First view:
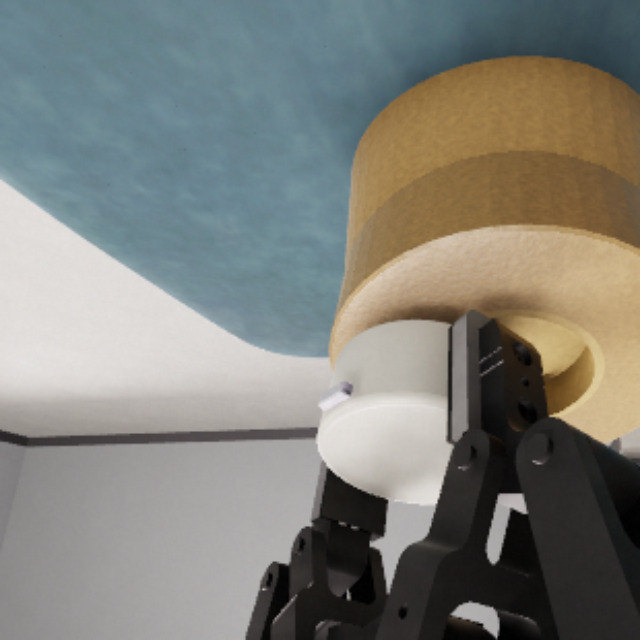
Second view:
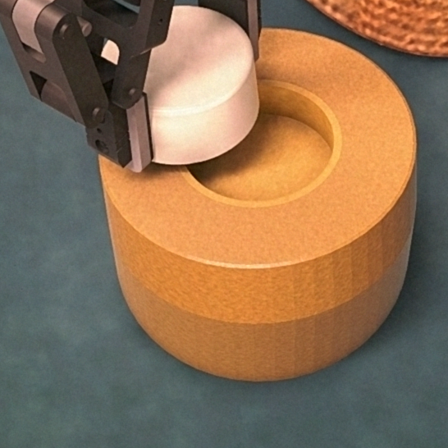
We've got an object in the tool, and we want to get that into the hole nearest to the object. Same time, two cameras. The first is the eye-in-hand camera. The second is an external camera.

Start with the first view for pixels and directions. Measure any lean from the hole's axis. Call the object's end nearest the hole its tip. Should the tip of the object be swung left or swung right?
It should be swung left.
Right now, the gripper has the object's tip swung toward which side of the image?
Right
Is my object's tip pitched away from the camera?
Yes.
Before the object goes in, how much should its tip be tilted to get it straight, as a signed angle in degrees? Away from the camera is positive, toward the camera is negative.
-2°
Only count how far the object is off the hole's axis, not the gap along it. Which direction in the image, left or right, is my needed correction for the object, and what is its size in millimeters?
Right, 25.4 mm
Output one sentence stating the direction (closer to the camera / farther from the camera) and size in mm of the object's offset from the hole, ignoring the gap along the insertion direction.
The object is 9.4 mm closer to the camera.
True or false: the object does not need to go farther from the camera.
False
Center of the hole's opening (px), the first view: (505, 377)
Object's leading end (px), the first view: (424, 385)
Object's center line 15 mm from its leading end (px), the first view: (419, 425)
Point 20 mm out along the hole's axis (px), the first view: (507, 429)
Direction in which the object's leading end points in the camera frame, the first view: [0.10, -0.79, 0.60]
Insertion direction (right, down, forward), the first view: [0.07, -0.82, 0.57]
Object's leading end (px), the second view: (183, 109)
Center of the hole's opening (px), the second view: (257, 142)
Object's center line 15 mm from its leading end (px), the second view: (179, 80)
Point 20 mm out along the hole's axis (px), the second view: (254, 105)
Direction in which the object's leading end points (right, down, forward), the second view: [0.04, 0.67, 0.74]
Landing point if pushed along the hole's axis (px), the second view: (186, 128)
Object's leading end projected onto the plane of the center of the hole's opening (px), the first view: (426, 358)
